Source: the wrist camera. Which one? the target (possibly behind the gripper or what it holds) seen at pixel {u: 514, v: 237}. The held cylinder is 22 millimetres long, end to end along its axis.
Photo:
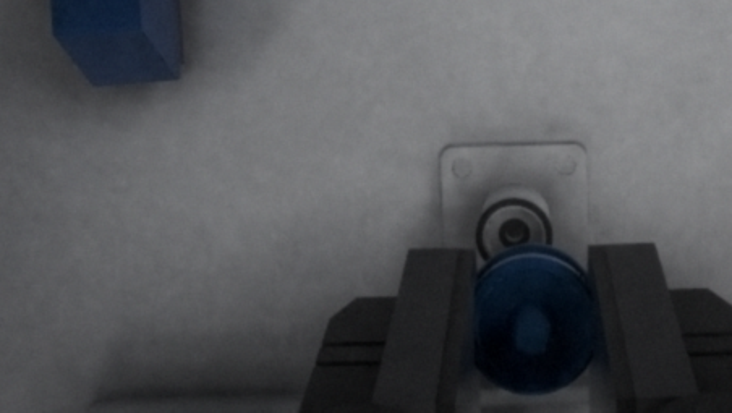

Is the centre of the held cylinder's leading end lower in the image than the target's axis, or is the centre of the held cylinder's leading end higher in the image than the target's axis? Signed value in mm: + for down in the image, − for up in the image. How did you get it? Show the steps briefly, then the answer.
Leading end at (530, 309), target at (514, 237)
Gap along the axis ≈ 1.0 mm
Pushed straight on, it lands at (530, 307)
Its miss has a component of 70.4 px down in the image
Scale that way ≈ 9.26 px/mm
Offset = 70.4 / 9.26 = 7.6 mm
=> +7.6

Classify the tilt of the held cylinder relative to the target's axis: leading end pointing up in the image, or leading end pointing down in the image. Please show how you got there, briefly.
Leading end at (530, 309)
20 mm back along its center line: (531, 332)
If it were straight, that would be at (531, 347)
The difference has a component of 15.1 px up in the image
At about 10.65 px/mm, that's 15.1 / 10.65 = 1.4 mm
Its tail end leans asin(1.4 / 20) = 4° that way, so its leading end points down in the image
=> Down

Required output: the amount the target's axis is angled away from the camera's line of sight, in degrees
8

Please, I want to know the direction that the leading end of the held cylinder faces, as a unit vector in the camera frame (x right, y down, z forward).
[-0.02, 0.13, 0.99]
